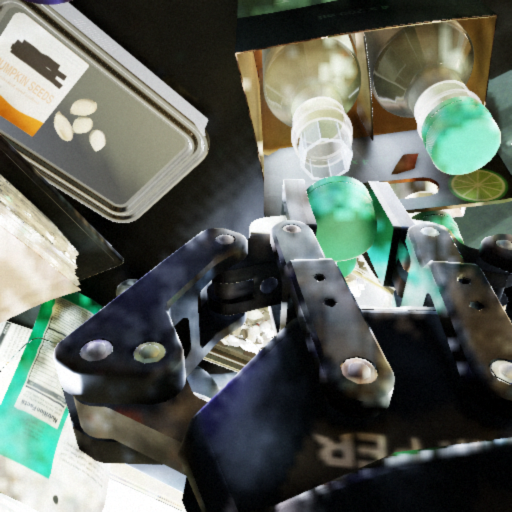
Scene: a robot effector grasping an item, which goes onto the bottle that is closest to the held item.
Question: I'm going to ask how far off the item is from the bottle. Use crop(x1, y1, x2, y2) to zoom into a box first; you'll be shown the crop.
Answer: crop(250, 120, 400, 270)
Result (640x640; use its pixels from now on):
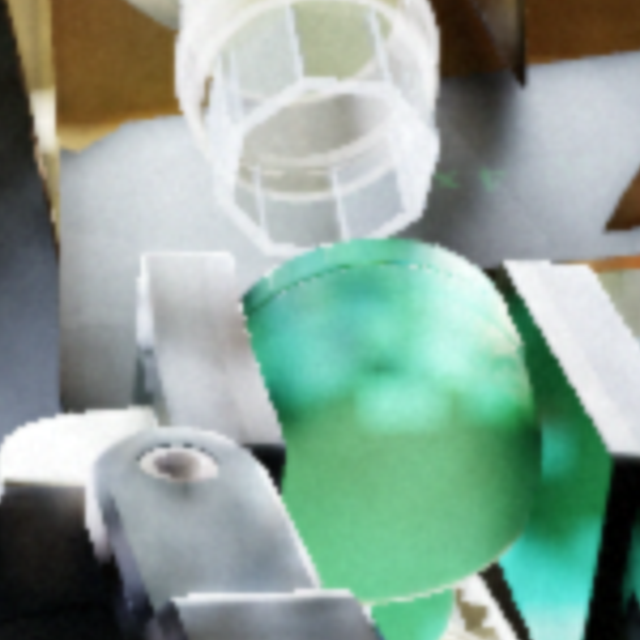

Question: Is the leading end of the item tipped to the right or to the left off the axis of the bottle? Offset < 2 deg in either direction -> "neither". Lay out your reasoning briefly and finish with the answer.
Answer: Leading end at [360, 356]
10 mm back along its center line: [375, 436]
If it were straight, that would be at [375, 434]
The difference has a component of 0.3 px to the left
At about 12.56 px/mm, that's 0.3 / 12.56 = 0.0 mm
Its rear end leans asin(0.0 / 10) = 0° that way
Answer: neither

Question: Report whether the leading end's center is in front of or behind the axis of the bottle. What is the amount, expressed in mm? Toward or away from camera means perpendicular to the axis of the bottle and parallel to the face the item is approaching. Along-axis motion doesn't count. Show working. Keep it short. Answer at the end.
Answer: Leading end at [360, 356], bottle at [326, 172]
Gap along the axis ≈ 24.0 mm
Pushed straight on, it lands at [329, 193]
Its miss has a component of 21.0 px away from the viewer
Scale that way ≈ 8.97 px/mm
Offset = 21.0 / 8.97 = 2.3 mm
Answer: Behind, 2.3 mm

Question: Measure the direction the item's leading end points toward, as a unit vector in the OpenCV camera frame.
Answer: [0.00, -0.72, 0.69]

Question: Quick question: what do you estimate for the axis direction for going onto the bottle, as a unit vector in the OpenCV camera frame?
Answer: [0.00, -0.71, 0.70]
